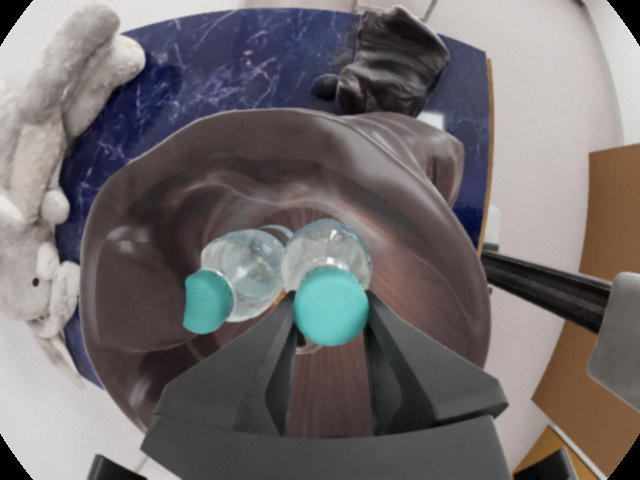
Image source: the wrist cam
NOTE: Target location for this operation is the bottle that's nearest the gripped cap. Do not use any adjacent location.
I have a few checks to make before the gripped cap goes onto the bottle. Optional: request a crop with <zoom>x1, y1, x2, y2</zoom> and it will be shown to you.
<zoom>240, 250, 360, 370</zoom>
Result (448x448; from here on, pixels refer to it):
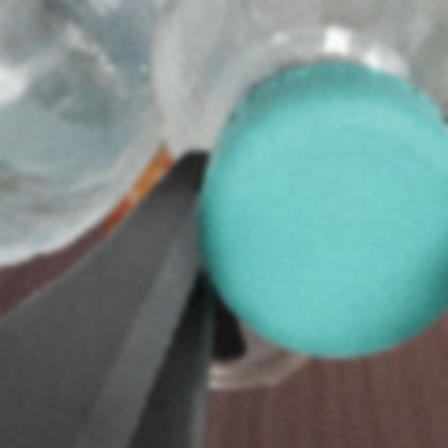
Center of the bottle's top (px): (318, 142)
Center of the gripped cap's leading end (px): (336, 189)
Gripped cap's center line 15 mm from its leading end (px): (340, 232)
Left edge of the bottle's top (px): (199, 141)
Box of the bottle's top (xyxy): [200, 25, 437, 251]
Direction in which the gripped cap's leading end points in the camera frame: [0.01, -0.08, 1.00]
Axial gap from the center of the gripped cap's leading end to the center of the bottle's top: 15.0 mm
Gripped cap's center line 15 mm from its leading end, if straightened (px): (338, 234)
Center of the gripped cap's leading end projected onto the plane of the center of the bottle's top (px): (335, 153)

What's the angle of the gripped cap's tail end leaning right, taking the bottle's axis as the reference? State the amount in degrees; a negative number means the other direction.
1

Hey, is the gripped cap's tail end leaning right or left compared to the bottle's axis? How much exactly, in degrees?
Right, 1 degree

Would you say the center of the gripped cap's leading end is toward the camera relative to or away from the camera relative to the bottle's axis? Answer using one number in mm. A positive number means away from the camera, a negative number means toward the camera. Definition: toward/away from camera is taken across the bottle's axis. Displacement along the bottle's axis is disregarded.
1.5

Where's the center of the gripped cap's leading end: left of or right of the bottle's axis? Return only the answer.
Right

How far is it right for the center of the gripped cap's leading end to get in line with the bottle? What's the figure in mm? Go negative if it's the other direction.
-2.3

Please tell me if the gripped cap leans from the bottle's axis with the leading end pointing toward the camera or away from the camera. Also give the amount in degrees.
Away, 1 degree

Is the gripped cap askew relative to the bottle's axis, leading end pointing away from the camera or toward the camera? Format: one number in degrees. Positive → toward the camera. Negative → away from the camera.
-1
